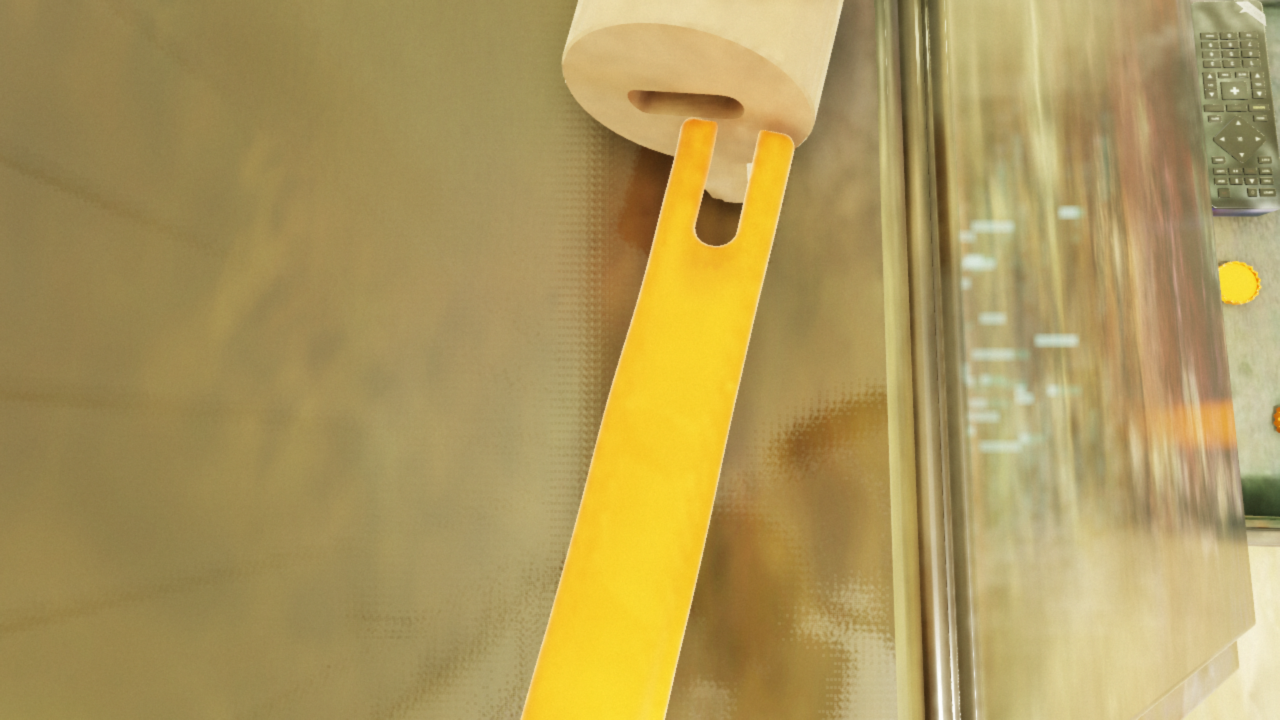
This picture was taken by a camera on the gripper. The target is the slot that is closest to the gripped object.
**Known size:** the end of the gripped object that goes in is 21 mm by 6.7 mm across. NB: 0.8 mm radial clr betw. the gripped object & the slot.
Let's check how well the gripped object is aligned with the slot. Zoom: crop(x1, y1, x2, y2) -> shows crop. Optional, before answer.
crop(500, 0, 960, 460)
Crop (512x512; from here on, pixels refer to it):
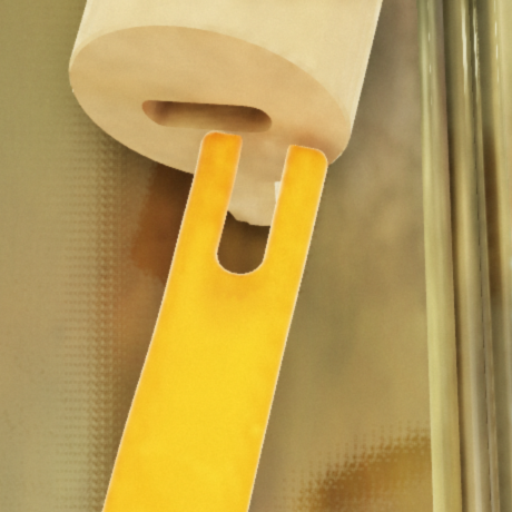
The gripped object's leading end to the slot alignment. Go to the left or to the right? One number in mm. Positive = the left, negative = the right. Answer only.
10.8
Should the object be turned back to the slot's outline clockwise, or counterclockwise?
counterclockwise
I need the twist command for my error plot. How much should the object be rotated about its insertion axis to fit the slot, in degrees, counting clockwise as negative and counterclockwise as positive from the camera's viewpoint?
14°
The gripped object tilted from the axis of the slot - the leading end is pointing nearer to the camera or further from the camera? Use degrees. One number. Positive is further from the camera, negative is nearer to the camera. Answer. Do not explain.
9
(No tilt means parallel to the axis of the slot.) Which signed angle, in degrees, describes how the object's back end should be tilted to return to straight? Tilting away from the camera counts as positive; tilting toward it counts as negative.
+9°
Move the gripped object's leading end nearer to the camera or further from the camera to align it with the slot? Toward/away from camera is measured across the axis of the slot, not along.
further
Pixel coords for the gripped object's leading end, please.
(266, 144)
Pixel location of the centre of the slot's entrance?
(206, 116)
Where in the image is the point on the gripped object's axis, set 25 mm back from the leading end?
(233, 278)
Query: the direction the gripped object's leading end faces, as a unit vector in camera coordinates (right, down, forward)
[0.24, -0.93, 0.28]
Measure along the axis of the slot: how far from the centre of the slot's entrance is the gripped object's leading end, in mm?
2.7 mm
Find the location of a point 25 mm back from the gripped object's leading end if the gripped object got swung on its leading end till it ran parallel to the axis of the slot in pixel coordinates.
(230, 288)
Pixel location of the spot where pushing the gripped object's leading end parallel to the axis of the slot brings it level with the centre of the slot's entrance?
(270, 130)
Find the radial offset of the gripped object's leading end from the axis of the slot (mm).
10.8
